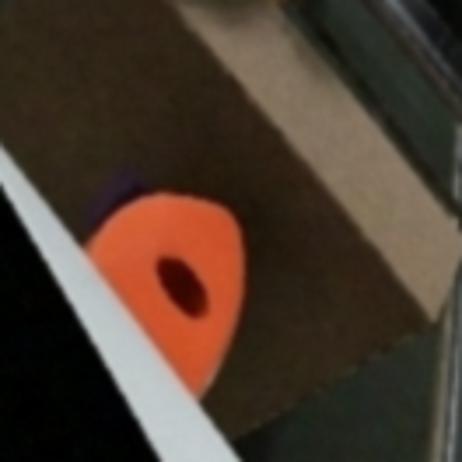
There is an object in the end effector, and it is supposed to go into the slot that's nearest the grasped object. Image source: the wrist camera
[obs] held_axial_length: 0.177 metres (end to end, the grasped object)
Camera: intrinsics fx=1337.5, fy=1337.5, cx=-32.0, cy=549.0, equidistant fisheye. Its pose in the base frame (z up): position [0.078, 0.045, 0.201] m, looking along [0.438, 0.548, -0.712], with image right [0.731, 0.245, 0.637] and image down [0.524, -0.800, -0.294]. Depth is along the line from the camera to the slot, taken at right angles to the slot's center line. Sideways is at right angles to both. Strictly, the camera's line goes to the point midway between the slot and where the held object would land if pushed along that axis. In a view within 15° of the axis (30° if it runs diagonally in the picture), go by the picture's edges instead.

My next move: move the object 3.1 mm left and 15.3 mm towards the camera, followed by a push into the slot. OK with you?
No. That move goes the wrong way. Shift the object 3.1 mm left and 15.3 mm away from the camera. Then guide it straight in.
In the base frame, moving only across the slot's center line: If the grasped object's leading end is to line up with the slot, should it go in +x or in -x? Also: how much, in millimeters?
+x, 1.4 mm
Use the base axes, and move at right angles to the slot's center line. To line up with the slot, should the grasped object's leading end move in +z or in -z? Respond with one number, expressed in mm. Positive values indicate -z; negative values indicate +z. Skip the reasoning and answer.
+15.5
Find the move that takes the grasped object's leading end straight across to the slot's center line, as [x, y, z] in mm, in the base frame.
[1.4, -0.5, -15.5]
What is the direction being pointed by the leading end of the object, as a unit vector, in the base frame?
[0.34, 0.94, 0.02]
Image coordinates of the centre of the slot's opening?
[161, 262]
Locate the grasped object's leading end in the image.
[217, 229]
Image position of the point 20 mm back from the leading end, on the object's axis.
[161, 293]
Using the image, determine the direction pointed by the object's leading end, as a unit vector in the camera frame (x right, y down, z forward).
[0.49, -0.58, 0.65]
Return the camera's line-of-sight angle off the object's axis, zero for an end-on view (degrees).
32°
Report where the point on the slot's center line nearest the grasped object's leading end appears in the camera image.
[142, 284]
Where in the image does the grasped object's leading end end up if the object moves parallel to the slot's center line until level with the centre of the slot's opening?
[234, 208]
